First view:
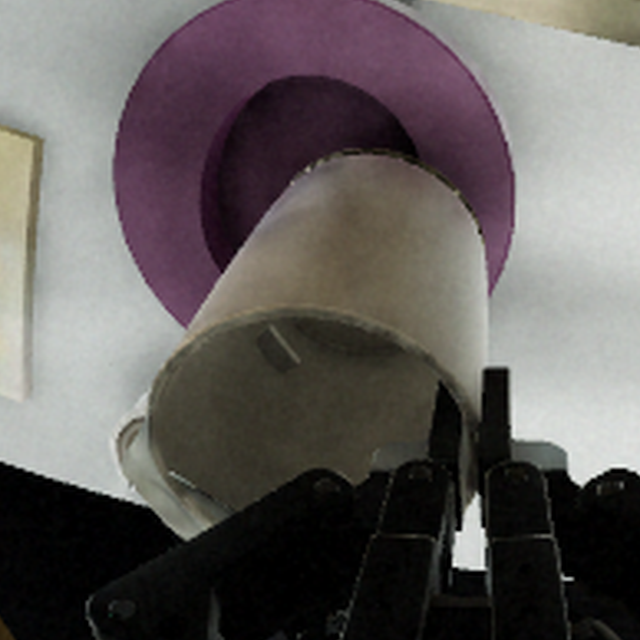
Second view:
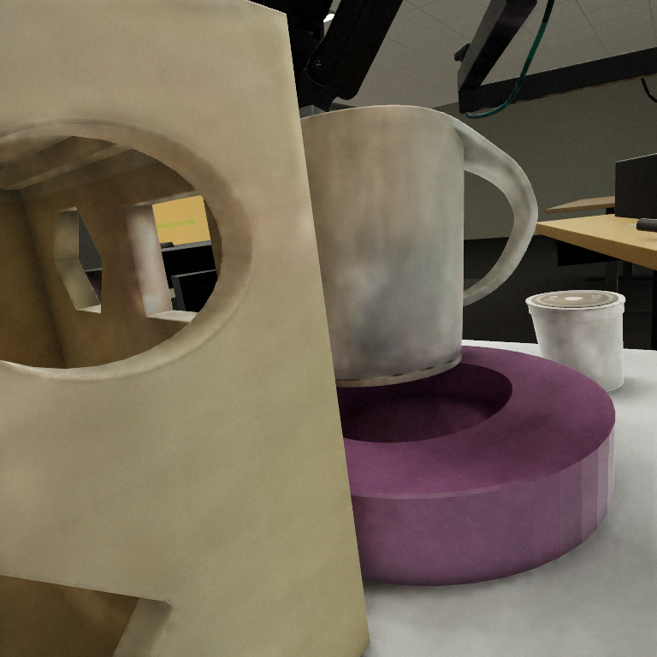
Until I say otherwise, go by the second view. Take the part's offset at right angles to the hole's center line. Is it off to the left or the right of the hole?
left
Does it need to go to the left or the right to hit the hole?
right
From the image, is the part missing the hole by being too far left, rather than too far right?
Yes
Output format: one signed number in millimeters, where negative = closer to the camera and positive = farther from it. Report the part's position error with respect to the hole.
27.0
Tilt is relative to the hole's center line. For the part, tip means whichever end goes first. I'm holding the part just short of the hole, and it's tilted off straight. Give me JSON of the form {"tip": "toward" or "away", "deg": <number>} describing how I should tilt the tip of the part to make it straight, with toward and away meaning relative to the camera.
{"tip": "away", "deg": 5}
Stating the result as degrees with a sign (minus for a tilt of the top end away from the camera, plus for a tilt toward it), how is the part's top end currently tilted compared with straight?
-5°
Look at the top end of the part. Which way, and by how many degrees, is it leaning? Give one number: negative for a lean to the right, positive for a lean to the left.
-2°
